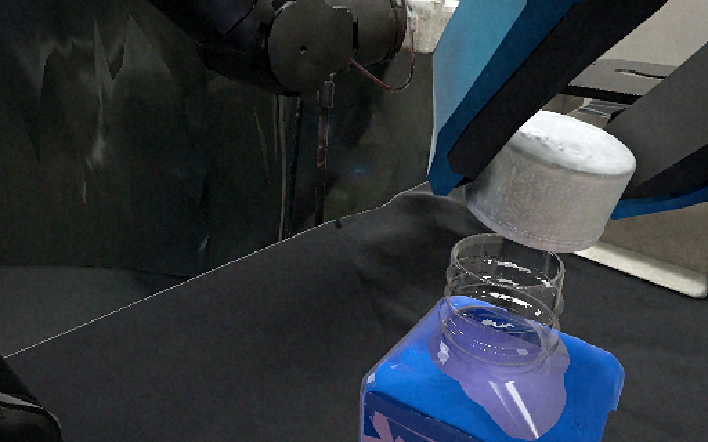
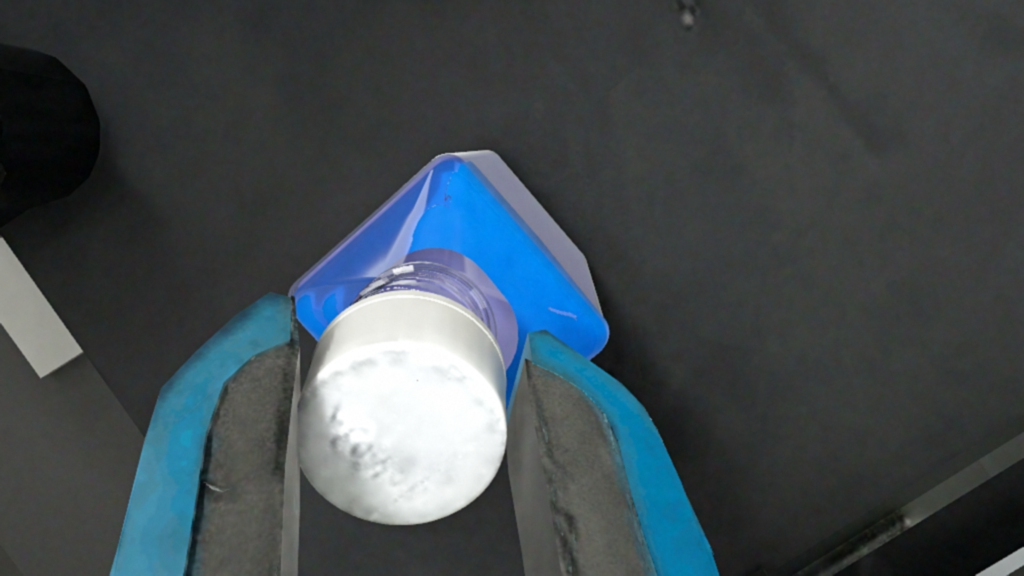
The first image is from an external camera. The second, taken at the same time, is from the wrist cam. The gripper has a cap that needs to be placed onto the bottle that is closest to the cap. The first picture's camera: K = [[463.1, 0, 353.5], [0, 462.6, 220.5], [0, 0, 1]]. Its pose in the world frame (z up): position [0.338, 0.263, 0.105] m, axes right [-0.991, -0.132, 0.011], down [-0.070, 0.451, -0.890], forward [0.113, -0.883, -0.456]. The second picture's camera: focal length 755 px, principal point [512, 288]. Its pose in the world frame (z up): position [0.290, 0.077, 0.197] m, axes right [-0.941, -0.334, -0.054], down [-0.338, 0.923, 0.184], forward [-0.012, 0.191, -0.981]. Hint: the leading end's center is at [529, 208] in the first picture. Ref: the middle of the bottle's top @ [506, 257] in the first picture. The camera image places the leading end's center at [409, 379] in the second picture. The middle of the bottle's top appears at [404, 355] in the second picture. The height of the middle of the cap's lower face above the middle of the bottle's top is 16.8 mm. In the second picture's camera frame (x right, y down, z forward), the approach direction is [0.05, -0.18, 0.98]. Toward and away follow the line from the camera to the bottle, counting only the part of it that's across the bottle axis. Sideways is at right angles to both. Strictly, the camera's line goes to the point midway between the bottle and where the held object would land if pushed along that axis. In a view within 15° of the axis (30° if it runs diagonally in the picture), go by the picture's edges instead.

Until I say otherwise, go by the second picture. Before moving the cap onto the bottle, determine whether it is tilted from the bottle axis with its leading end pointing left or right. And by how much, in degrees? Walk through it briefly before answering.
Leading end at [409, 379]
20 mm back along its center line: [401, 430]
If it were straight, that would be at [388, 412]
The difference has a component of 11.5 px right
At about 5.36 px/mm, that's 11.5 / 5.36 = 2.1 mm
Its back end leans asin(2.1 / 20) = 6° that way, so its leading end points left
=> Left, 6°

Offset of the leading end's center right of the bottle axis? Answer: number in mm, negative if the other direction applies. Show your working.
Leading end at [409, 379], bottle at [404, 355]
Gap along the axis ≈ 16.8 mm
Pushed straight on, it lands at [422, 357]
Its miss has a component of 17.8 px right
Scale that way ≈ 4.27 px/mm
Offset = 17.8 / 4.27 = 4.2 mm
=> 4.2

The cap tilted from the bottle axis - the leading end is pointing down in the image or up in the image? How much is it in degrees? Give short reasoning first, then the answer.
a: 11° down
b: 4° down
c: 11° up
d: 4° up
Leading end at [409, 379]
20 mm back along its center line: [401, 430]
If it were straight, that would be at [388, 412]
The difference has a component of 19.0 px down in the image
At about 5.14 px/mm, that's 19.0 / 5.14 = 3.7 mm
Its back end leans asin(3.7 / 20) = 11° that way, so its leading end points up in the image
=> c
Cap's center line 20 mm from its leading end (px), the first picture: [556, 148]
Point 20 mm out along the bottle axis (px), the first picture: [517, 199]
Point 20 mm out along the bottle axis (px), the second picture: [386, 381]
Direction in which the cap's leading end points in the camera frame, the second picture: [-0.05, -0.36, 0.93]
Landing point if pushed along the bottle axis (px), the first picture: [519, 256]

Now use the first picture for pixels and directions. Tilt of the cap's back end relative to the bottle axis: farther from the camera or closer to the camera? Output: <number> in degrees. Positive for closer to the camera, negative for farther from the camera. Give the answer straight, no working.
5

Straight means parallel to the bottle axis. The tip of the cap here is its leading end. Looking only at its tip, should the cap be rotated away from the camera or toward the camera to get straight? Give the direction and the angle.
Toward the camera, 5°
